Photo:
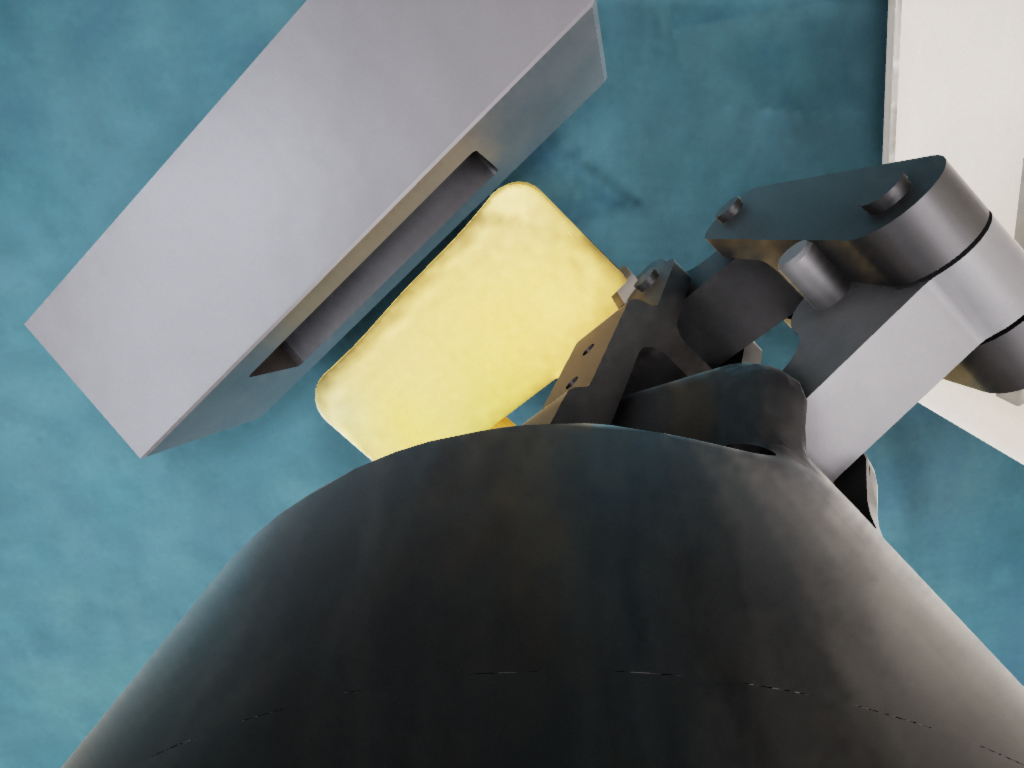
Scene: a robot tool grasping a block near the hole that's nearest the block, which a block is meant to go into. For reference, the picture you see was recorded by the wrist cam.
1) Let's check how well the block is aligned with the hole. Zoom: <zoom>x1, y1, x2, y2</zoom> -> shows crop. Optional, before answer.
<zoom>100, 10, 600, 510</zoom>
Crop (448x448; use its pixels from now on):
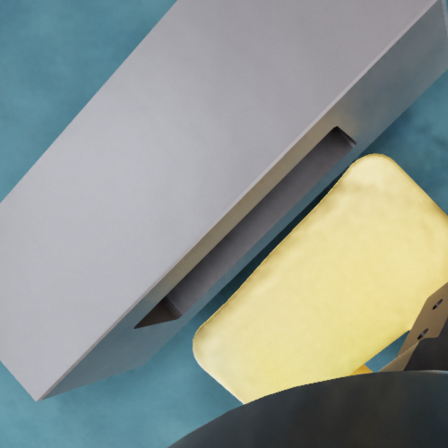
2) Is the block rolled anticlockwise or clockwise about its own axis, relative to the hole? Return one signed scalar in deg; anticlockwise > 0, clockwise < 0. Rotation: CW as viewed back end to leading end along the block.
+1
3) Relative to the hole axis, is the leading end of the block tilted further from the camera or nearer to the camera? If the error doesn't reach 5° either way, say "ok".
Nearer
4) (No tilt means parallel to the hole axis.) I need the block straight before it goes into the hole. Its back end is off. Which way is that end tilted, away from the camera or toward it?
Away from the camera.
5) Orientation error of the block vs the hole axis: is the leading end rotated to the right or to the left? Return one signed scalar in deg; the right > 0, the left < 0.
-6
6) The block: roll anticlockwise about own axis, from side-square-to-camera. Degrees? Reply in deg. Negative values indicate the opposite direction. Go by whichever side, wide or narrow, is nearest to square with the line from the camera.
+13
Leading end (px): [278, 243]
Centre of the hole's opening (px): [247, 233]
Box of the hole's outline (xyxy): [131, 125, 357, 329]
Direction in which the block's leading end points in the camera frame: [-0.72, -0.67, -0.17]
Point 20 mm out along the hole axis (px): [297, 290]
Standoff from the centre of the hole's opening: 7.3 mm
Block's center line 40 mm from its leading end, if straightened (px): [378, 357]
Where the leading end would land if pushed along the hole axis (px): [259, 222]
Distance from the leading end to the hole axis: 4.3 mm
